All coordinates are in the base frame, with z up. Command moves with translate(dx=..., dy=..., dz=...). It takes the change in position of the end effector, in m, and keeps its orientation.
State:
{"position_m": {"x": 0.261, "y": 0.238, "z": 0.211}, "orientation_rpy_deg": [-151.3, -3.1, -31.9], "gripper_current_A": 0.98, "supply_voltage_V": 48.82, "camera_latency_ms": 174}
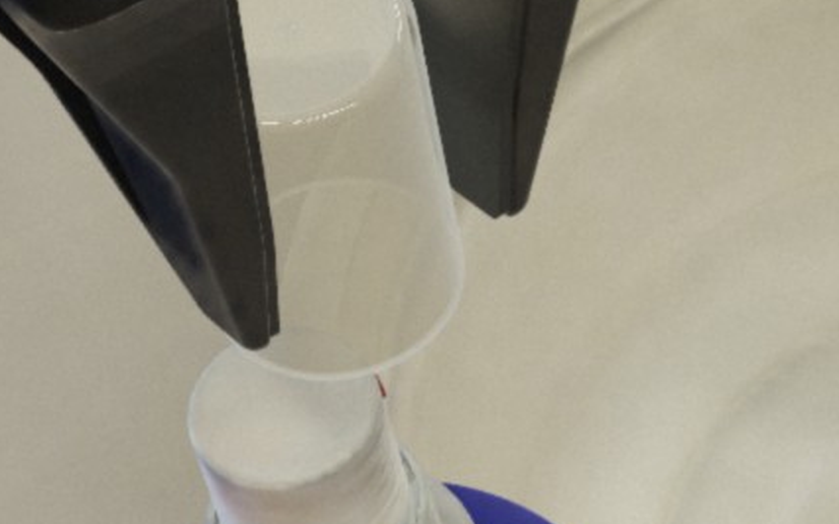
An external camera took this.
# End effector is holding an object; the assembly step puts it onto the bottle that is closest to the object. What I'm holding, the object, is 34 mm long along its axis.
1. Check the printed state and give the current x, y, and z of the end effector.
{"x": 0.261, "y": 0.238, "z": 0.211}

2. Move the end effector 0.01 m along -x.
translate(dx=-0.010, dy=0.000, dz=0.000)

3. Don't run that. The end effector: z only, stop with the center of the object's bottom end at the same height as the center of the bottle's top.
translate(dx=0.000, dy=0.000, dz=-0.013)

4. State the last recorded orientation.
[-151.3, -3.1, -31.9]
